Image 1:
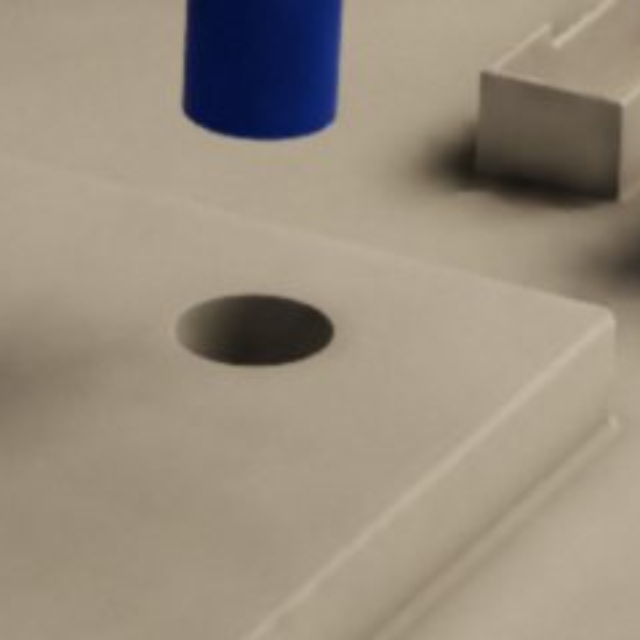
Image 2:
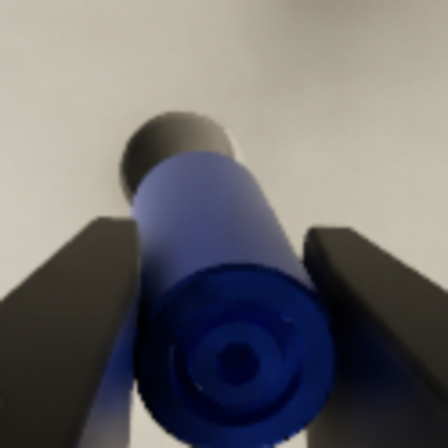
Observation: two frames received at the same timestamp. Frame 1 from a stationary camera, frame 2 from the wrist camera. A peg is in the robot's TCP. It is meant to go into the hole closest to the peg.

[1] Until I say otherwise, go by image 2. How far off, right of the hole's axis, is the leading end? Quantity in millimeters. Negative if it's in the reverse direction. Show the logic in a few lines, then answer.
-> Leading end at [199, 217], hole at [181, 171]
Gap along the axis ≈ 23.8 mm
Pushed straight in, it lands at [189, 189]
Its miss has a component of 8.0 px right
Scale that way ≈ 7.25 px/mm
Offset = 8.0 / 7.25 = 1.1 mm
So: +1.1

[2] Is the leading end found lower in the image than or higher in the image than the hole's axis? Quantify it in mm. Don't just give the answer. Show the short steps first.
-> Leading end at [199, 217], hole at [181, 171]
Gap along the axis ≈ 23.8 mm
Pushed straight in, it lands at [189, 189]
Its miss has a component of 17.2 px down in the image
Scale that way ≈ 7.19 px/mm
Offset = 17.2 / 7.19 = 2.4 mm
So: 2.4 mm lower

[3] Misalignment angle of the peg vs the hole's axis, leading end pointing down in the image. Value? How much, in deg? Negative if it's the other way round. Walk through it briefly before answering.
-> Leading end at [199, 217]
30 mm back along its center line: [218, 293]
If it were straight, that would be at [217, 271]
The difference has a component of 22.3 px down in the image
At about 10.5 px/mm, that's 22.3 / 10.5 = 2.1 mm
Its back end leans asin(2.1 / 30) = 4° that way, so its leading end points up in the image
So: -4
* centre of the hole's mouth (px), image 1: [253, 329]
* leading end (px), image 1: [259, 114]
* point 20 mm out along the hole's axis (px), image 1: [256, 157]
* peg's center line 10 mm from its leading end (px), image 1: [263, 24]
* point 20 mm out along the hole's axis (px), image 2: [188, 192]
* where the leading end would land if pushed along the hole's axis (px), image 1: [254, 318]

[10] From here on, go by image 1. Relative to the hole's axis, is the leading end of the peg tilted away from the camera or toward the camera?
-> toward

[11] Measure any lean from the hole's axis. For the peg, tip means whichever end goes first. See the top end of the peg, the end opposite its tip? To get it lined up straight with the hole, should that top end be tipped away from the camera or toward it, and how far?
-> Toward the camera, 4 degrees.
